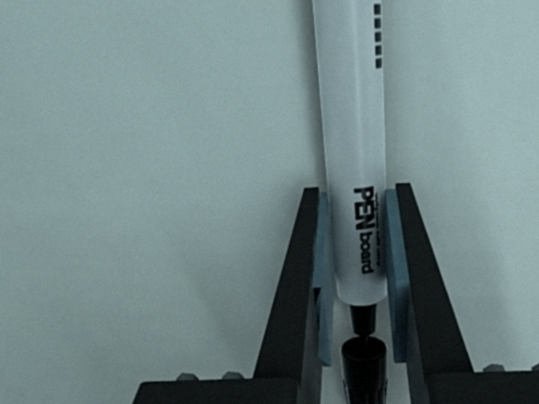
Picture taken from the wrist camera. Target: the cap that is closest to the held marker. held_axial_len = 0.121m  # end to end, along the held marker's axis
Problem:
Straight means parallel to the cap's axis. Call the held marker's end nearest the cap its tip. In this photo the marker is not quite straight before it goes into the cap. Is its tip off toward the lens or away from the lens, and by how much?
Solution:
Away from the lens, 5°
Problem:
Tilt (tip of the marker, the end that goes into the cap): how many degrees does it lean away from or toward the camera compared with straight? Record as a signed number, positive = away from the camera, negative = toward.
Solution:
5°
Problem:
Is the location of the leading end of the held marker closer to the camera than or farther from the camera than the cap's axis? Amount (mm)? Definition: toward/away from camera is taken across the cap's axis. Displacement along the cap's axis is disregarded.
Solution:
0.3 mm closer
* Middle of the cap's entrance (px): [363, 347]
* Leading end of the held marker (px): [364, 343]
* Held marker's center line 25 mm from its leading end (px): [361, 278]
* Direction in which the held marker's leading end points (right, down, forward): [0.06, 0.90, 0.43]
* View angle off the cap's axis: 57°
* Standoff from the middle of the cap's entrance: 1.9 mm
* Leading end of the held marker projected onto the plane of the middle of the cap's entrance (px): [365, 348]
